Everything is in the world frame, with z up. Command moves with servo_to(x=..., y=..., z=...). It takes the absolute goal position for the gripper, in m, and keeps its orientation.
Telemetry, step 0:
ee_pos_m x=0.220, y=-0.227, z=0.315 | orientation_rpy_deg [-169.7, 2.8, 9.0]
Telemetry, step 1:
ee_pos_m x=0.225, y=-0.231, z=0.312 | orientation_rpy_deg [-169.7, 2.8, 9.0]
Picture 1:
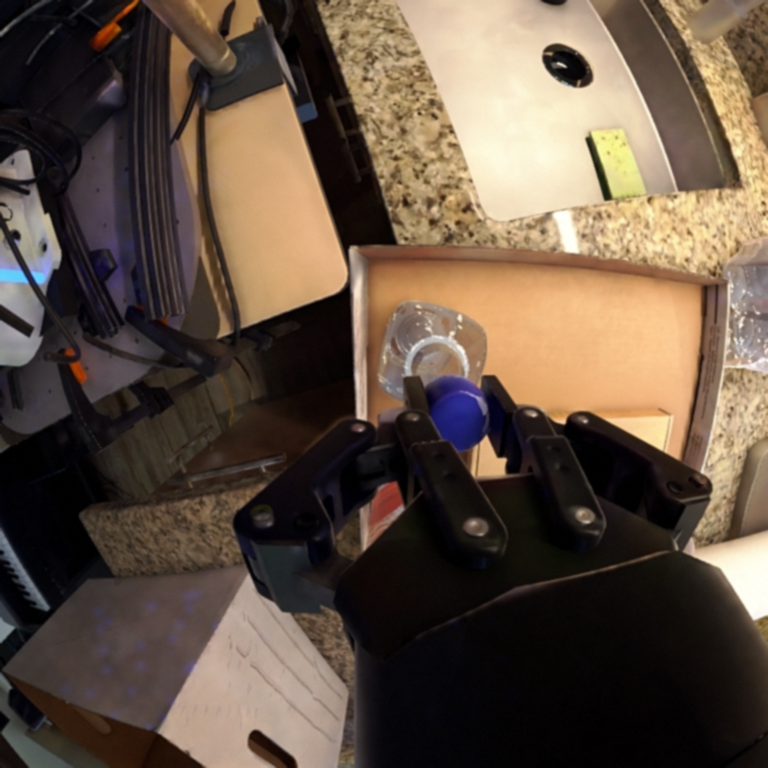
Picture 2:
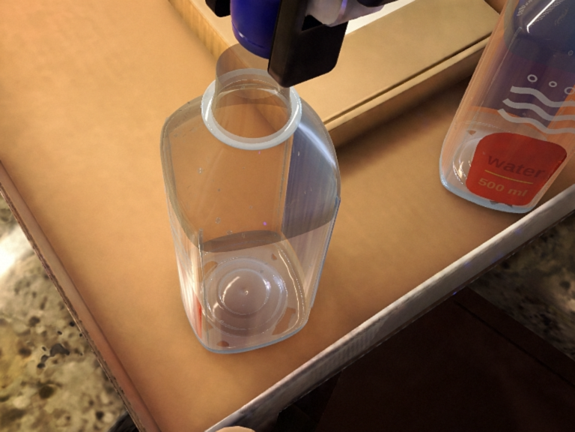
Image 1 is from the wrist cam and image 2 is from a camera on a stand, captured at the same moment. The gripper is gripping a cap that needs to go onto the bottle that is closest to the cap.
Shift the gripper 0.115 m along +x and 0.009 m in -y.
servo_to(x=0.340, y=-0.240, z=0.312)
